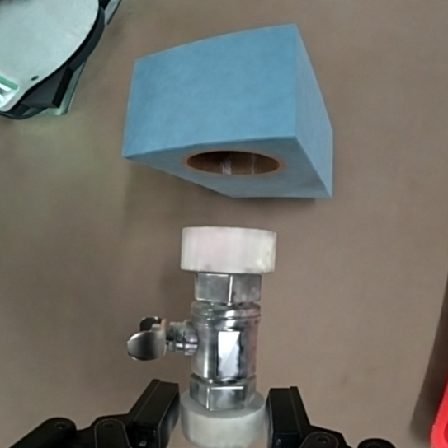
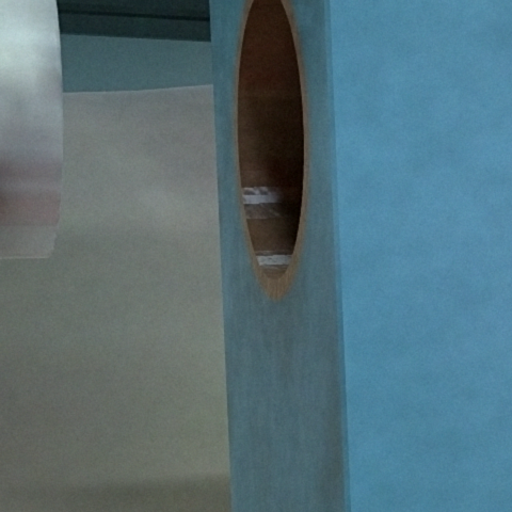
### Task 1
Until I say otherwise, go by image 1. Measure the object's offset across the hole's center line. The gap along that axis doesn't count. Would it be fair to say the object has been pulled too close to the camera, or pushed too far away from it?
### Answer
pulled
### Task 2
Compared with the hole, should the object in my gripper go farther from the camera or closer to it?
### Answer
It should go farther from the camera.
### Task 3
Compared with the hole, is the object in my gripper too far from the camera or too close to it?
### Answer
It's too close to the camera.
